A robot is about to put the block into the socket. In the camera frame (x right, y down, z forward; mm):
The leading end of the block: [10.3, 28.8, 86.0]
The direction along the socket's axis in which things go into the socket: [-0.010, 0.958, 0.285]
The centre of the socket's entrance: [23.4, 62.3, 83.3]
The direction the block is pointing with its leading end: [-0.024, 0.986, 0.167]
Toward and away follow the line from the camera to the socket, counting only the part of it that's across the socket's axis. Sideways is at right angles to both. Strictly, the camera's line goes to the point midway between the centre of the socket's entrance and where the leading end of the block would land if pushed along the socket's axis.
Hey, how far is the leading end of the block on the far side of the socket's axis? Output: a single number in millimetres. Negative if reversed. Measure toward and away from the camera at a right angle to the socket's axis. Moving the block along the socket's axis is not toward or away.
8.4
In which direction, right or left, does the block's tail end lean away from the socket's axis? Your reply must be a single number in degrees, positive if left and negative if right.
1
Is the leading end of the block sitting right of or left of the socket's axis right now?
left
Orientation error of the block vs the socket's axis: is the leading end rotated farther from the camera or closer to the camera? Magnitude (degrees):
closer, 7 degrees
